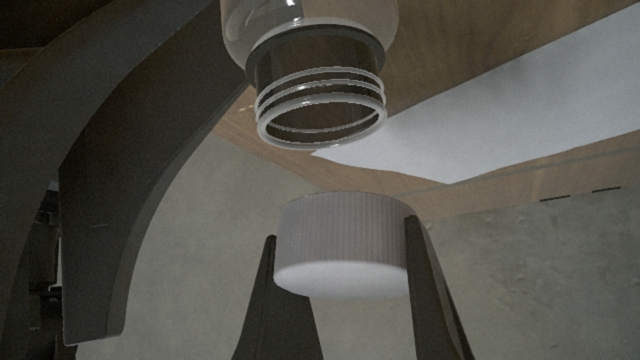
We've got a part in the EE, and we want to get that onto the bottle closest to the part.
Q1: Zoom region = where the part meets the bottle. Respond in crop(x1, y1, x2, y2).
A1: crop(170, 10, 480, 320)
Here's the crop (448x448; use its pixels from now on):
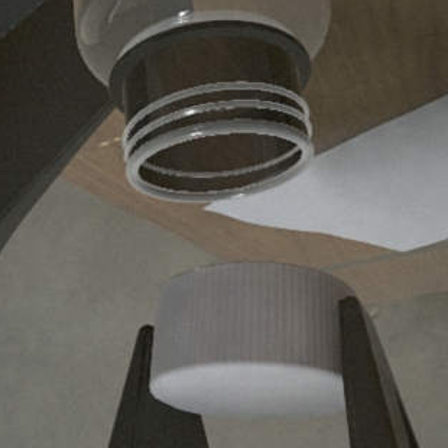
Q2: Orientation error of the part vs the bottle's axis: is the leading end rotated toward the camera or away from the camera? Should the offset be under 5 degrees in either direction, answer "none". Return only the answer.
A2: Away
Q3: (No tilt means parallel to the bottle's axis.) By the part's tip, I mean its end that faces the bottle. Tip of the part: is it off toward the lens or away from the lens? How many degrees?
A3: Away from the lens, 12°
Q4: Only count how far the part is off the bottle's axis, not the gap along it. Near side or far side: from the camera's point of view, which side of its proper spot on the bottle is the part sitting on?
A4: Far side
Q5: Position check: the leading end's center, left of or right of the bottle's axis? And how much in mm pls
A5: 2.7 mm right
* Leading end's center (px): (251, 300)
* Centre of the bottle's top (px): (220, 172)
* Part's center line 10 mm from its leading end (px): (250, 352)
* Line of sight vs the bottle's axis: 68 degrees
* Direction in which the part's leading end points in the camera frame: [0.04, -0.89, 0.45]
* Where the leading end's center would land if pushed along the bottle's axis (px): (238, 196)
